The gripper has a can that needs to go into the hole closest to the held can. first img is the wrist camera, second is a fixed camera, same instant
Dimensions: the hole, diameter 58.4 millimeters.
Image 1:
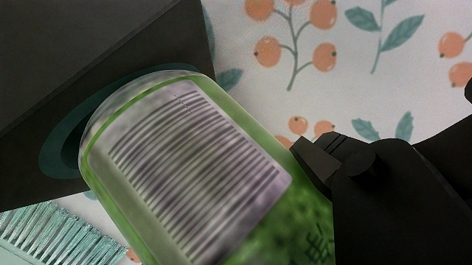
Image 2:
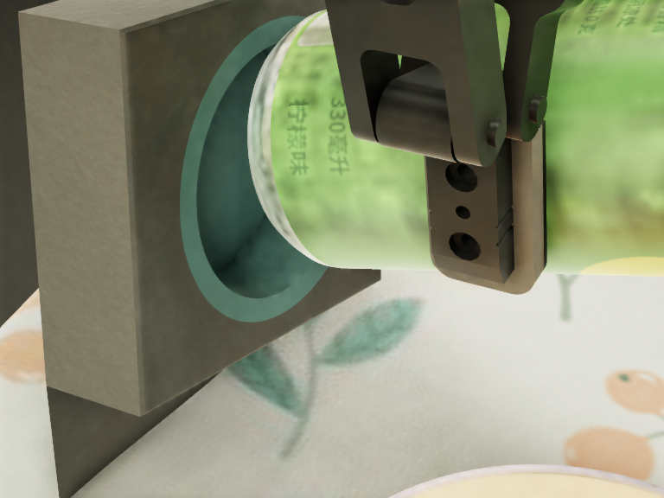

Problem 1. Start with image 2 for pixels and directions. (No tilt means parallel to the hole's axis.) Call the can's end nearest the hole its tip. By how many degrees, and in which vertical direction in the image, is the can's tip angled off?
11° down
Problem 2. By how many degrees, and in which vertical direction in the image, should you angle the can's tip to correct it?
11° up
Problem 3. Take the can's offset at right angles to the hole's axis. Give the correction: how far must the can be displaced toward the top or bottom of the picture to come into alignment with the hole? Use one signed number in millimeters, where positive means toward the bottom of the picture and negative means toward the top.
+8.4 mm
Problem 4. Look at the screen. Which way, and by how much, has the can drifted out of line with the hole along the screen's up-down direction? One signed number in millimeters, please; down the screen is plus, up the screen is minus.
-8.4 mm
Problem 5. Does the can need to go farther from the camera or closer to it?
Closer to the camera, by 3.0 mm.
